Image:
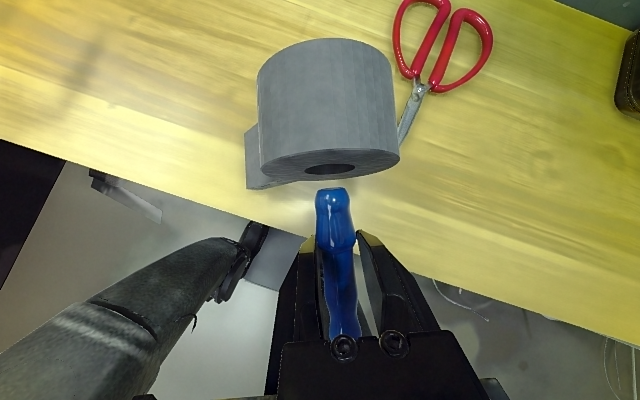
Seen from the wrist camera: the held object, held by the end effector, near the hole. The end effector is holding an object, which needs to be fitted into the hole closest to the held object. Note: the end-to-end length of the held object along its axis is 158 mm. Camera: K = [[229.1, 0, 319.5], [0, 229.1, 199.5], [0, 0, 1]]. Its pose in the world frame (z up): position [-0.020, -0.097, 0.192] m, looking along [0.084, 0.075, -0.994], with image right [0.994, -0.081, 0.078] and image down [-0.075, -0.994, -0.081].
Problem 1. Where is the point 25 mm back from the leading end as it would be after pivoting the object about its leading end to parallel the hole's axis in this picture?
(334, 236)
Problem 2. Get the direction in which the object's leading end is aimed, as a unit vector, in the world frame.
[-0.04, 0.98, 0.21]
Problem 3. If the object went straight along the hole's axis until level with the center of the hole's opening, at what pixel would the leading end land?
(329, 168)
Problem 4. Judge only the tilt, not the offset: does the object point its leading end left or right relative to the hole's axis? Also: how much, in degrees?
1 deg left
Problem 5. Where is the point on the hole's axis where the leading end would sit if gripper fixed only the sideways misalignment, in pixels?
(330, 189)
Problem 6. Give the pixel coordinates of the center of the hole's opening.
(329, 169)
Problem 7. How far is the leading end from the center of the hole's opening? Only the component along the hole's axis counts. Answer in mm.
10.8 mm
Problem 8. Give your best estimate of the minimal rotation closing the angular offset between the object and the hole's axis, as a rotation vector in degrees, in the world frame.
[-12, 0, -3]
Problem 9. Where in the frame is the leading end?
(330, 188)
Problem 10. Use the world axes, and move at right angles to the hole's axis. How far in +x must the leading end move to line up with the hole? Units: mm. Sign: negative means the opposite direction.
0.5
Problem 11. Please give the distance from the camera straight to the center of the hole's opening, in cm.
12.5 cm
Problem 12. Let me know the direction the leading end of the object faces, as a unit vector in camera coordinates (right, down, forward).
[-0.10, -0.99, -0.14]
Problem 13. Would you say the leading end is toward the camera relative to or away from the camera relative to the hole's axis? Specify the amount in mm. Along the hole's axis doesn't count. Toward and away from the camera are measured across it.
Hard to tell from this view: somewhere between 7.0 mm toward and 5.0 mm away. I'd look again from closer, or from another side.
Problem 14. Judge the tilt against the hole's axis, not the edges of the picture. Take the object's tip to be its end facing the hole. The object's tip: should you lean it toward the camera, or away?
away
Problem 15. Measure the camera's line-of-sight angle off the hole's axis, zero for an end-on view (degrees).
78
